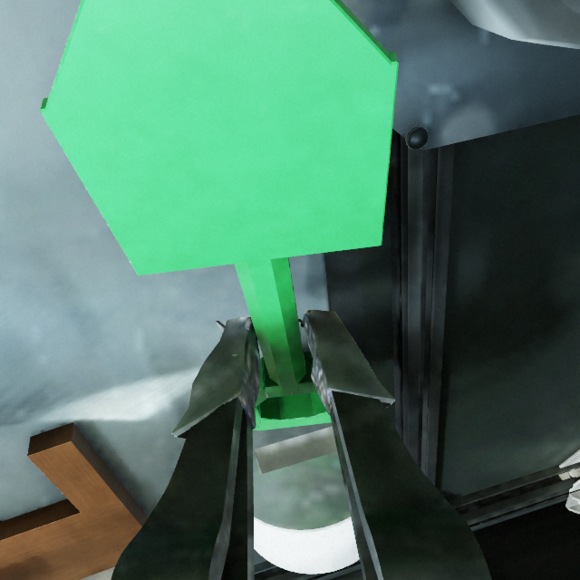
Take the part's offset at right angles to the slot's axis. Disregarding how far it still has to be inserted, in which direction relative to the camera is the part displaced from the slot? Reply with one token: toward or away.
away
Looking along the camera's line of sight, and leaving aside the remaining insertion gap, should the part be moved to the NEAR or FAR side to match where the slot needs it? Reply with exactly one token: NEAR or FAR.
NEAR
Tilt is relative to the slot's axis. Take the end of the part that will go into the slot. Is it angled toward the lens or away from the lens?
Away from the lens
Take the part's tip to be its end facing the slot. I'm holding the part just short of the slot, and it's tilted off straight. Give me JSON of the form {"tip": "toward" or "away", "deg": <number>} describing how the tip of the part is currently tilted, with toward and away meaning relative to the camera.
{"tip": "away", "deg": 19}
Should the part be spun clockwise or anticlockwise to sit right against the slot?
anticlockwise
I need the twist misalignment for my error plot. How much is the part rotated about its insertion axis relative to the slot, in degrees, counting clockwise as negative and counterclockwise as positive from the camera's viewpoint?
-11°
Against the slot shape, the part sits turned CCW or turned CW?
CW
